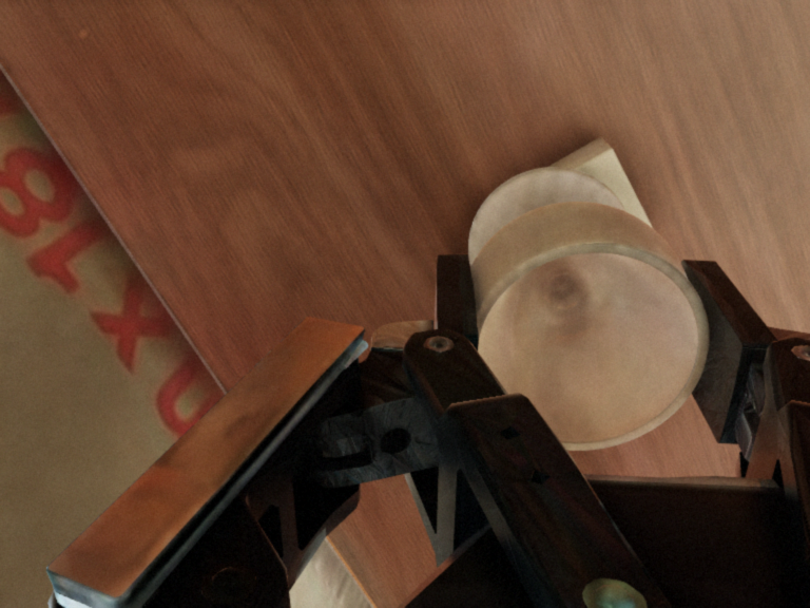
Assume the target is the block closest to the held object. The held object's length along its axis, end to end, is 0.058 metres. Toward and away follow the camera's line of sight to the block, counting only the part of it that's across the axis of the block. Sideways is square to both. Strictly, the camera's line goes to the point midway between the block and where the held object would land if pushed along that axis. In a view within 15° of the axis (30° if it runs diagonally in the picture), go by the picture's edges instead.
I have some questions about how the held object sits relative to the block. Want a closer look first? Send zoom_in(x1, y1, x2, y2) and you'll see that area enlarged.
zoom_in(320, 30, 760, 470)
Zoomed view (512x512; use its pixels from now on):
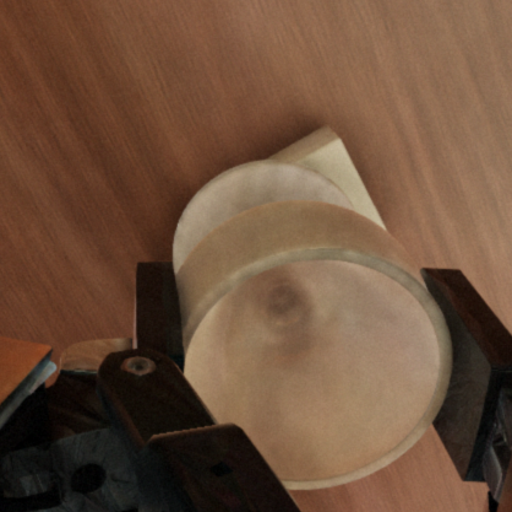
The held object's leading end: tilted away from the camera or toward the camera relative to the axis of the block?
toward
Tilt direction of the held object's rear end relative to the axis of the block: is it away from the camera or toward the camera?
away
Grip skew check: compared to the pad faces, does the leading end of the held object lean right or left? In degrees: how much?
left, 0.1°
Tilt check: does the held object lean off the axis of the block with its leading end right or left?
right
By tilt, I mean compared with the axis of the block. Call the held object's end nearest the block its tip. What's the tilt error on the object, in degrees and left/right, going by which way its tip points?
1.8° right
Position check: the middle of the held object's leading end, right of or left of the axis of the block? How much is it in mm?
left, 11 mm
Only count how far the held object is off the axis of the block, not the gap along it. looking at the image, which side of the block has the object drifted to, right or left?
left
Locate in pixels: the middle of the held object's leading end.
(265, 248)
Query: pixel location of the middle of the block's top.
(309, 225)
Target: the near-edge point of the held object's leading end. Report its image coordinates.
(223, 170)
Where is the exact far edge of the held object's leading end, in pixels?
(304, 320)
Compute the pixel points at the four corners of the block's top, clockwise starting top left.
(221, 203), (340, 136), (396, 246), (280, 307)
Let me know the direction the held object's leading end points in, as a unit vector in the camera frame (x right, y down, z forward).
[0.04, -0.45, 0.89]
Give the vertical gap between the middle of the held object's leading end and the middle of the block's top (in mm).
4 mm
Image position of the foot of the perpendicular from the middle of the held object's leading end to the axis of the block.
(312, 230)
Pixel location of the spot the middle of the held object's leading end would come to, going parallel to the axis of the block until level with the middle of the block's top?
(262, 242)
